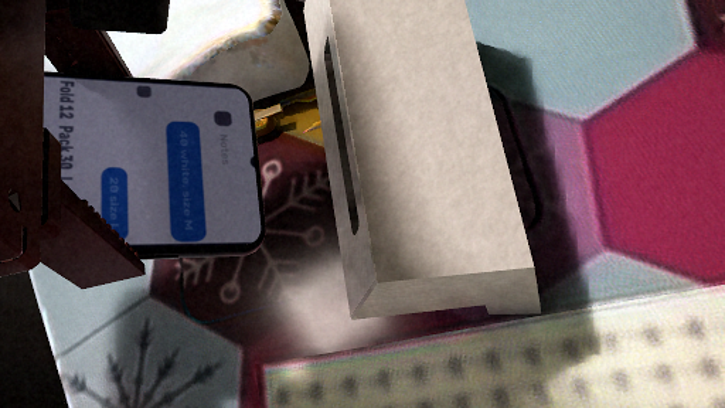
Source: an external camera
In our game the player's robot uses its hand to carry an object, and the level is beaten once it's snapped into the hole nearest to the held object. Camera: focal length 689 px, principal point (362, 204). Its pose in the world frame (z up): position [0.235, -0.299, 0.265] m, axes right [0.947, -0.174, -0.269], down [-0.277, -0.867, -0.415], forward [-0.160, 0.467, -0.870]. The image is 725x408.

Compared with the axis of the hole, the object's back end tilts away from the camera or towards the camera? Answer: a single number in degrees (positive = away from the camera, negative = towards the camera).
-7
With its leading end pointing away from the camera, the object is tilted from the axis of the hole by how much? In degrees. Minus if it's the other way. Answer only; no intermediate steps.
7
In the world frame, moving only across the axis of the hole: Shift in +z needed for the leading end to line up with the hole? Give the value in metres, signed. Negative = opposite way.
0.0287
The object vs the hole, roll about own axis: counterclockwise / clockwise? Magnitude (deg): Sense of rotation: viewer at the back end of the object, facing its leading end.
Counterclockwise, 1 degree
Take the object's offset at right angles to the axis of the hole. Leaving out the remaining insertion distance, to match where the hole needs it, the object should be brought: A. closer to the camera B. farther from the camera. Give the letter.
A
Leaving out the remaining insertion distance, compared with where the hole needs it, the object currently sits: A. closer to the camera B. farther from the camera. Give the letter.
B
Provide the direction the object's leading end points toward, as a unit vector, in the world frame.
[0.82, 0.00, -0.57]
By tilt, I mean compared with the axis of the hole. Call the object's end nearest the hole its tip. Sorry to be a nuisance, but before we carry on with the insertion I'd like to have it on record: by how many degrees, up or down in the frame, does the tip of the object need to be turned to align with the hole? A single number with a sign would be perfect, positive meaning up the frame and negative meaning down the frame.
+5°
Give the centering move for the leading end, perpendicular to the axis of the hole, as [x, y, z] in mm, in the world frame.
[13.7, -8.0, 28.7]
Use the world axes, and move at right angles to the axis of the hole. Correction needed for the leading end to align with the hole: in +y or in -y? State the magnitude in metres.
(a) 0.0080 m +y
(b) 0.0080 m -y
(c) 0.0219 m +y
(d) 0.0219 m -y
b
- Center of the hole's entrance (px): (340, 132)
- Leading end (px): (258, 167)
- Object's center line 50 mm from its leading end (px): (121, 163)
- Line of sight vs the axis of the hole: 78 degrees
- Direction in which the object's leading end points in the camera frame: [0.93, 0.01, 0.36]
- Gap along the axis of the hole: 0.0262 m
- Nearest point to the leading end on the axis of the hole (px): (264, 136)
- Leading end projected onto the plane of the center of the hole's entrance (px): (325, 163)
